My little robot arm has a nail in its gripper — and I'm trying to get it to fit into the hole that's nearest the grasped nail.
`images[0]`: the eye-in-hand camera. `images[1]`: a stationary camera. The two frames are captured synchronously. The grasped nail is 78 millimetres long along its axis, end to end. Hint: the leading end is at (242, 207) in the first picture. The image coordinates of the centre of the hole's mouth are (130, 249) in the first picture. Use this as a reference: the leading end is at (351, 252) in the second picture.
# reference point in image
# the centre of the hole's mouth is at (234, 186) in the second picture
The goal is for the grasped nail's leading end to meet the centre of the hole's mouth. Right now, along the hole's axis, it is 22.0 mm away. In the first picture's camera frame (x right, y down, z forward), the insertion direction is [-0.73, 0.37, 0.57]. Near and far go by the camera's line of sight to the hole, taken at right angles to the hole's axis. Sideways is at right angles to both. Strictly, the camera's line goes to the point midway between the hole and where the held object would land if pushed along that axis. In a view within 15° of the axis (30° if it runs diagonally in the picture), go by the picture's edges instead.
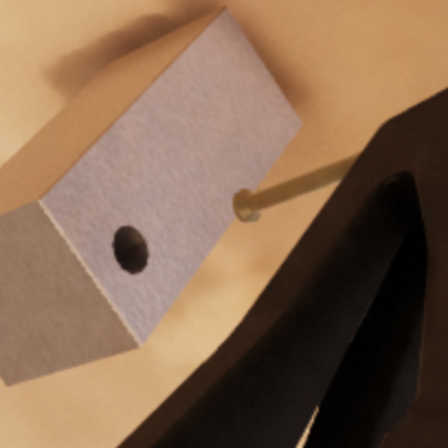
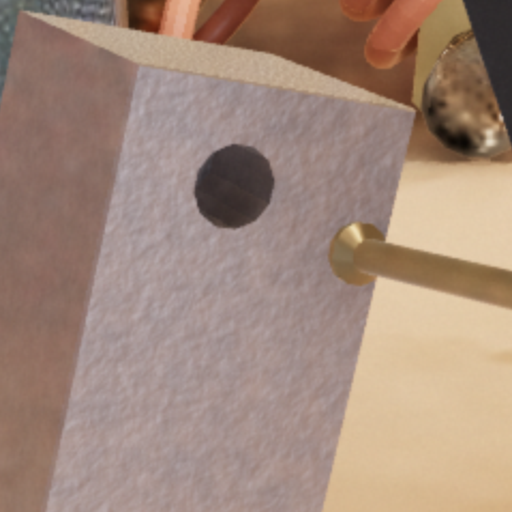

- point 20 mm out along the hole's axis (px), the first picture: (231, 213)
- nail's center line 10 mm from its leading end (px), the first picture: (292, 188)
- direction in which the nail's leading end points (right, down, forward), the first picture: [-0.64, 0.36, 0.68]
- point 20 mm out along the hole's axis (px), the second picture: (339, 242)
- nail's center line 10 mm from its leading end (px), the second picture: (425, 269)
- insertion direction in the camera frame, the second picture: [-0.32, -0.25, 0.91]
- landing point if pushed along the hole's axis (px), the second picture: (234, 189)
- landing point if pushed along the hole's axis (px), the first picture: (131, 248)
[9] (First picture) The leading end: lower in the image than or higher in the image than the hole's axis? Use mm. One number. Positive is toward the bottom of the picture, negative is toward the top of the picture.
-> 0
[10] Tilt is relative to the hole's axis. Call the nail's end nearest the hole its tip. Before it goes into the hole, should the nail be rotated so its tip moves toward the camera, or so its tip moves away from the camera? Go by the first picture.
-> It should be rotated so its tip moves toward the camera.
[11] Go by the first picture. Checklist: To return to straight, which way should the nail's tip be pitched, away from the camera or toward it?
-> The tip should be pitched 8° toward the camera.
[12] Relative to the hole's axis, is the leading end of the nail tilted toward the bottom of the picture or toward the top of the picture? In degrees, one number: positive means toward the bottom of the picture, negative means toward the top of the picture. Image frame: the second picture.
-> +8
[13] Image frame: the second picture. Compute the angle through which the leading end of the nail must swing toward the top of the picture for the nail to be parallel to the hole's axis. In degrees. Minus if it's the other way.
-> +8
